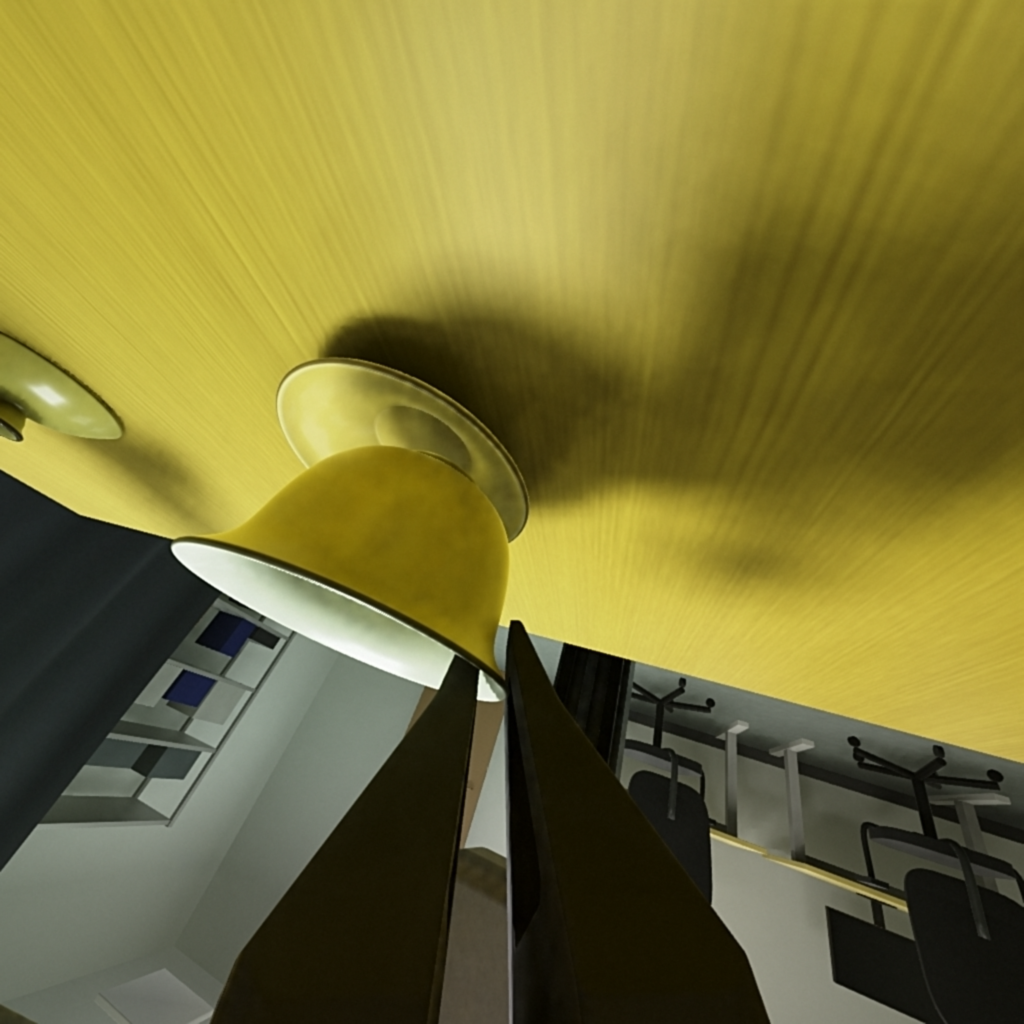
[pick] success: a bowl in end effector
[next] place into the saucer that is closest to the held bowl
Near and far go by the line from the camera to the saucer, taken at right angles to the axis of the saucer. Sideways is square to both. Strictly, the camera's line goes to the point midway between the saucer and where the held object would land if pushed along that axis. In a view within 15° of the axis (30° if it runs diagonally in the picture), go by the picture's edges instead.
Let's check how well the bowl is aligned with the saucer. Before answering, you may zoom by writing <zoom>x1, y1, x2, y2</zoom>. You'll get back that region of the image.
<zoom>220, 250, 770, 800</zoom>
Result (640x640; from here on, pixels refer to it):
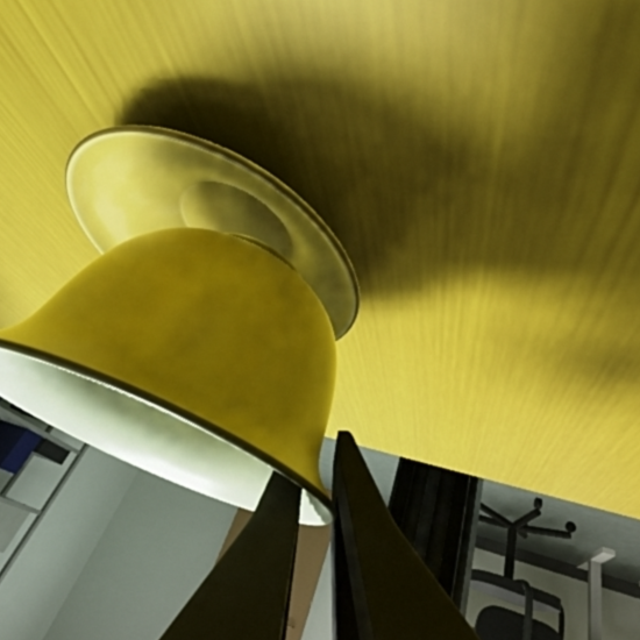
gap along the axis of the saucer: 0.001 m
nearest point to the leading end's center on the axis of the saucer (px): (211, 269)
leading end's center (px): (253, 272)
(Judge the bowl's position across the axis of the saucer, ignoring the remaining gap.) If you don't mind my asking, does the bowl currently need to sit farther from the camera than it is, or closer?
farther
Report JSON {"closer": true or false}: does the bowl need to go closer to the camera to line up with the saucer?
{"closer": false}
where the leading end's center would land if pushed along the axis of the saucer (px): (254, 270)
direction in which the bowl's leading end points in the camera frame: [0.31, -0.79, 0.53]
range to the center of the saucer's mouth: 14.6 cm
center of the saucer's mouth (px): (213, 267)
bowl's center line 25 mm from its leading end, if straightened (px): (214, 340)
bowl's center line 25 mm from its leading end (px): (215, 341)
